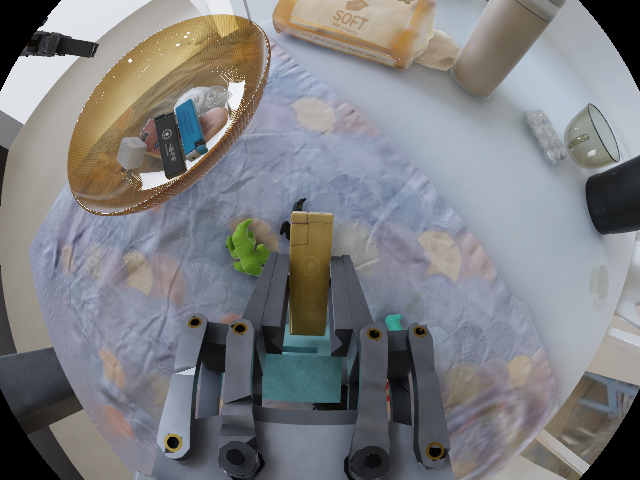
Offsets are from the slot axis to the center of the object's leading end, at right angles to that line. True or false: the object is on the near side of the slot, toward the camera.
False
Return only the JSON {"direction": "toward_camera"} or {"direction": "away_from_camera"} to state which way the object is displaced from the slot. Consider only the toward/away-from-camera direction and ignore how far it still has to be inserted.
{"direction": "away_from_camera"}
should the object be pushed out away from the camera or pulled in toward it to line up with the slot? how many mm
pulled in toward the camera, 15.0 mm
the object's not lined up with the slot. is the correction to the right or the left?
to the left
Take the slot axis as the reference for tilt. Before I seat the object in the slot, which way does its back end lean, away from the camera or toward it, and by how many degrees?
Toward the camera, by 21 degrees.
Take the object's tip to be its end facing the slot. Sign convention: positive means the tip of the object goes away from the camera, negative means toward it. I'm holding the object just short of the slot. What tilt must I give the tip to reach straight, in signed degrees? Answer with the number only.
-21
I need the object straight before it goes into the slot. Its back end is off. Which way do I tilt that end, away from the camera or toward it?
Away from the camera.
